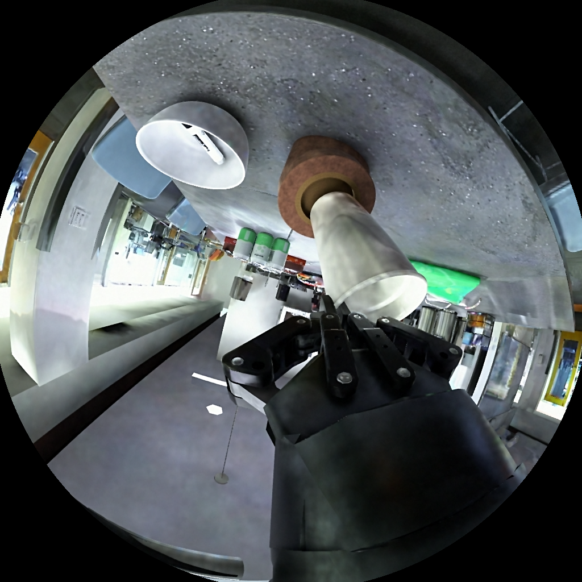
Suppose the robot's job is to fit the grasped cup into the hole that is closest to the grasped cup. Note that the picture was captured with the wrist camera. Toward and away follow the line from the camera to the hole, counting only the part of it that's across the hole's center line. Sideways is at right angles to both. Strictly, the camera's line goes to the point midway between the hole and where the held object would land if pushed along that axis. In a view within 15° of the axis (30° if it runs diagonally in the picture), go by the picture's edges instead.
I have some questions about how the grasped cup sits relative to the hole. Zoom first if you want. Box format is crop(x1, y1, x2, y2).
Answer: crop(250, 110, 460, 320)
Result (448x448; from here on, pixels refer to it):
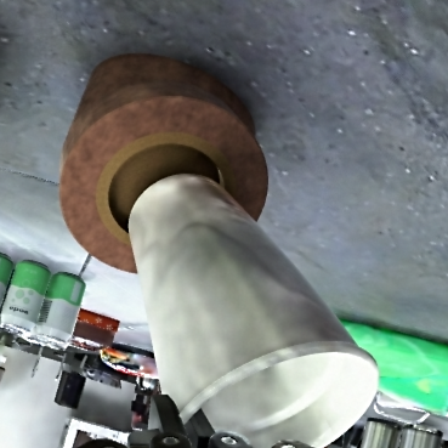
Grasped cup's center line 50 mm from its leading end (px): [207, 269]
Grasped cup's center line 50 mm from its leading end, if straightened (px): [198, 272]
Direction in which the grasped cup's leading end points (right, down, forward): [-0.13, -0.79, 0.61]
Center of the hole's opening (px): [167, 196]
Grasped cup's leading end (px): [180, 219]

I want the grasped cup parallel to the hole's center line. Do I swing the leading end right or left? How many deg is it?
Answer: Right, 5°

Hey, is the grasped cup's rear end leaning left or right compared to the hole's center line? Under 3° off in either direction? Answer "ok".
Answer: Right
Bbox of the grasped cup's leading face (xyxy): [128, 172, 230, 262]
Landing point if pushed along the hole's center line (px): [179, 216]
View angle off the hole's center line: 32°

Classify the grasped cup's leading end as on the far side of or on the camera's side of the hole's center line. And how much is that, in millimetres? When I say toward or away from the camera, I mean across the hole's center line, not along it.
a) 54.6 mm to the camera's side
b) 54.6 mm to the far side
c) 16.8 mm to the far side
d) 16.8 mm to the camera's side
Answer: c

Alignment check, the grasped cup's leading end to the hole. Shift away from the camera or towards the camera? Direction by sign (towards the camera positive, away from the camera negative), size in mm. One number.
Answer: 16.8
